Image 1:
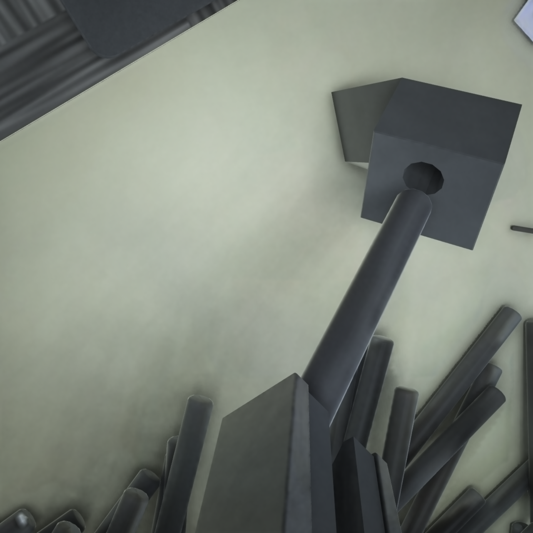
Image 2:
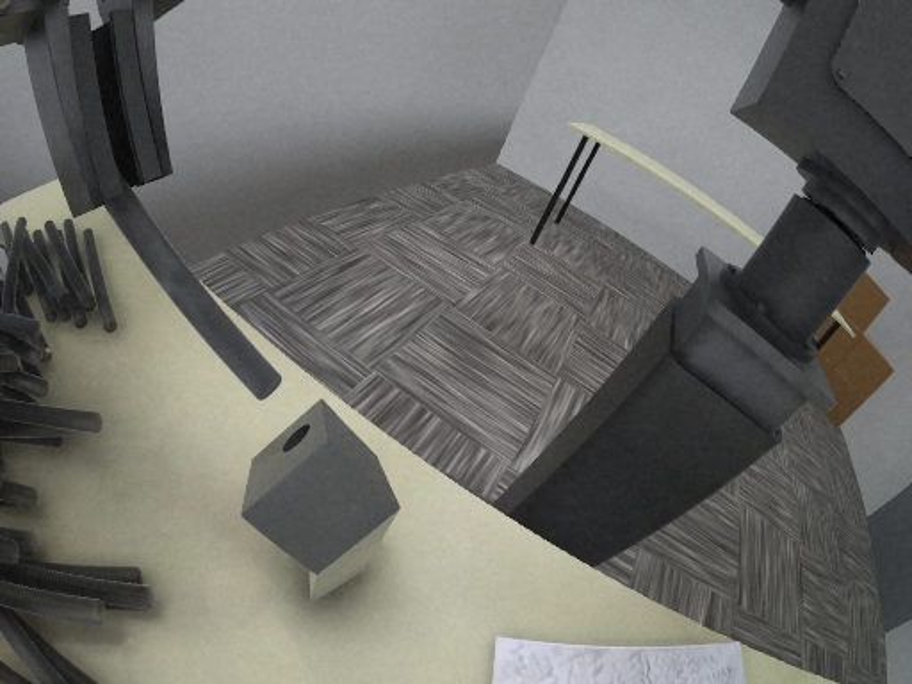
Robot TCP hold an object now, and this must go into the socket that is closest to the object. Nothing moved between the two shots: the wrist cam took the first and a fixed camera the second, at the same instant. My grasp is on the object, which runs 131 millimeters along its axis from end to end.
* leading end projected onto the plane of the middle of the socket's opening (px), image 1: (430, 165)
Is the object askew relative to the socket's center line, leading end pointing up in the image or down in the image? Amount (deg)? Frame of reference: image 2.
1° up
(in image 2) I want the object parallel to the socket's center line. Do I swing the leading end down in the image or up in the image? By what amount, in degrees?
1° down
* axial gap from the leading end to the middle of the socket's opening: 17.6 mm
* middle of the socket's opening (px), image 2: (296, 438)
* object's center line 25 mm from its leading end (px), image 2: (221, 334)
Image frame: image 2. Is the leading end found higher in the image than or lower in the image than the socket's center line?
higher
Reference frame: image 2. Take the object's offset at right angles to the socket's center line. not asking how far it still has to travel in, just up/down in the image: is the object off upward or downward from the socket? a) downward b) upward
b
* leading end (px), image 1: (415, 200)
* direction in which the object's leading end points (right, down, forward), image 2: [0.60, 0.74, 0.30]
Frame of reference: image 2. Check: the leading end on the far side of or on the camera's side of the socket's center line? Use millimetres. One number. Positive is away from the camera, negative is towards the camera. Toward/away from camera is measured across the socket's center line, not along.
-2.6
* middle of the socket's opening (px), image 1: (423, 178)
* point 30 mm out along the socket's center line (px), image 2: (235, 373)
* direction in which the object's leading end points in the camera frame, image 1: [0.46, -0.70, 0.55]
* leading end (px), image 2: (272, 391)
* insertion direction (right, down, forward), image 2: [0.56, 0.75, 0.35]
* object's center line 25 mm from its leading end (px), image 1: (386, 257)
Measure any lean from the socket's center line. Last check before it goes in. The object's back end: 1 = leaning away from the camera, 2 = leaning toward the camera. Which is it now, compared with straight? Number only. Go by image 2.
1
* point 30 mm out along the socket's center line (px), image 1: (397, 240)
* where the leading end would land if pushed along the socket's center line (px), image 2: (308, 428)
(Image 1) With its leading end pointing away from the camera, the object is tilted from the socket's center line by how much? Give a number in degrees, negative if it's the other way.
-2
